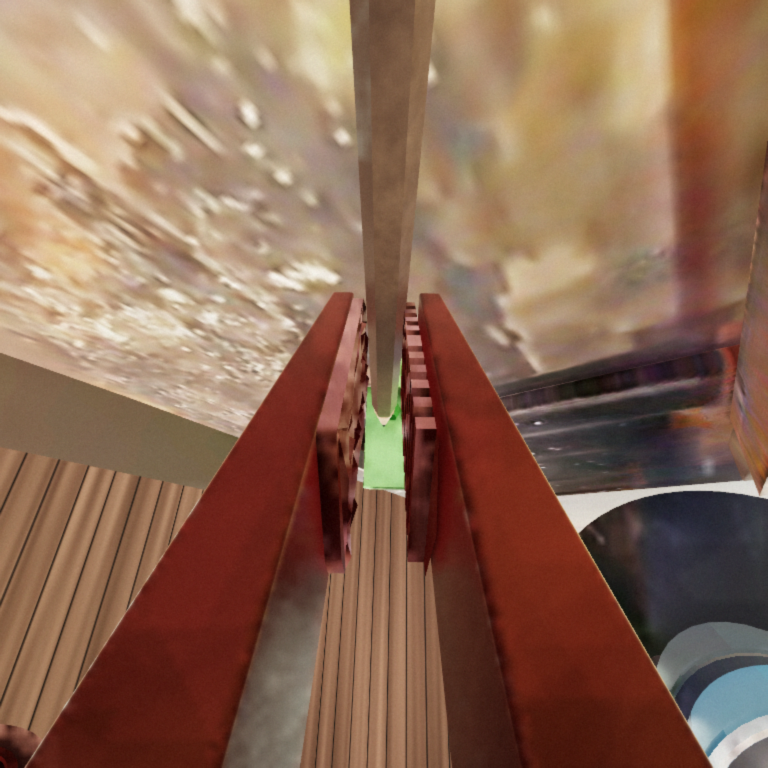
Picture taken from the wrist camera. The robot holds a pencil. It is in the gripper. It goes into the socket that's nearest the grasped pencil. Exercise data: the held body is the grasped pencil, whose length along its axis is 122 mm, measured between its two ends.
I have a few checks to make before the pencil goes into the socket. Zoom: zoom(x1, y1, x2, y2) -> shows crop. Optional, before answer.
zoom(340, 380, 440, 480)
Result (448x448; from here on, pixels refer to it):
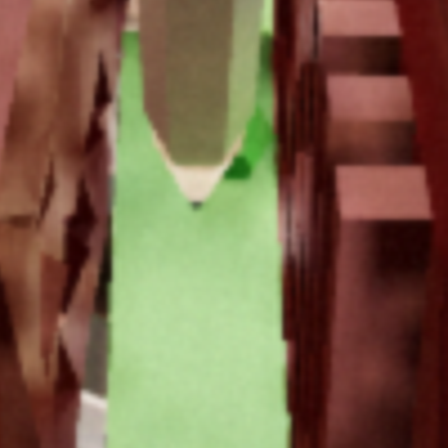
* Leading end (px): (196,206)
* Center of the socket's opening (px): (220,133)
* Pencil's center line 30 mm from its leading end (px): (199,43)
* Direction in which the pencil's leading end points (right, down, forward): [-0.01, 0.42, 0.91]
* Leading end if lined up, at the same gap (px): (220,131)
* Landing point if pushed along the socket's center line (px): (196,207)
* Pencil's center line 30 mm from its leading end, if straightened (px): (189,122)
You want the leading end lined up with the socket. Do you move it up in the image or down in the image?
Up
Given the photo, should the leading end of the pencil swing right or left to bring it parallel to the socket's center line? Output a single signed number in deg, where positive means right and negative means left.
1
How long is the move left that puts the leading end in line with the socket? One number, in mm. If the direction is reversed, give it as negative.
-2
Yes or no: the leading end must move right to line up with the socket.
Yes
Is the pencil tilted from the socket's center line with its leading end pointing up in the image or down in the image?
Down
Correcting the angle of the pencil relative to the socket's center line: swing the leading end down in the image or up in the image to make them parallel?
Up
